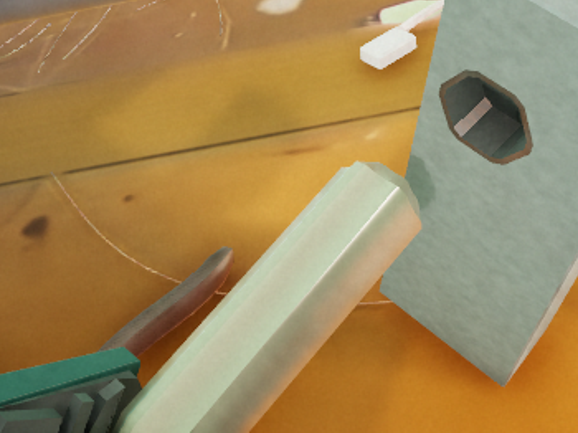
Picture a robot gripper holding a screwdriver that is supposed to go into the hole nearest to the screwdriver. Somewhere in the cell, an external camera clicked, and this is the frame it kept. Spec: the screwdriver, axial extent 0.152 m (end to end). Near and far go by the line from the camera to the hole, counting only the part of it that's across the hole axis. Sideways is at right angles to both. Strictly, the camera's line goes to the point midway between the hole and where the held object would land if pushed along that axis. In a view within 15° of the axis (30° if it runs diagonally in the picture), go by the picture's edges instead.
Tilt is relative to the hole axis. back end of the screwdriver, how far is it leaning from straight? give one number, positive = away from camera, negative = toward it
+8.7°
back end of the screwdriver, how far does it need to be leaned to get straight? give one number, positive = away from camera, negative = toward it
-8.7°
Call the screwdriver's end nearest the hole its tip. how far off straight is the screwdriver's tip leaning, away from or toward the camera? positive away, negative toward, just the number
-8.7°
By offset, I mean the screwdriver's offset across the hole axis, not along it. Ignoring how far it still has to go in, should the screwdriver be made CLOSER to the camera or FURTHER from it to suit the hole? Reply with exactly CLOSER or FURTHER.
FURTHER
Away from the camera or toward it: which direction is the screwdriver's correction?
Away from the camera.
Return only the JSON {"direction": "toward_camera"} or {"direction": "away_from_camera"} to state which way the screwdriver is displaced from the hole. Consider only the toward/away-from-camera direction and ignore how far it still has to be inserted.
{"direction": "toward_camera"}
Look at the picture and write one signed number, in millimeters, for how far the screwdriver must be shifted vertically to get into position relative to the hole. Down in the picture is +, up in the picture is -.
+3 mm
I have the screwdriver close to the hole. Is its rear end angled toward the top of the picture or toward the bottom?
Bottom
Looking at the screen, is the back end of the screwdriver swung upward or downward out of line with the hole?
downward
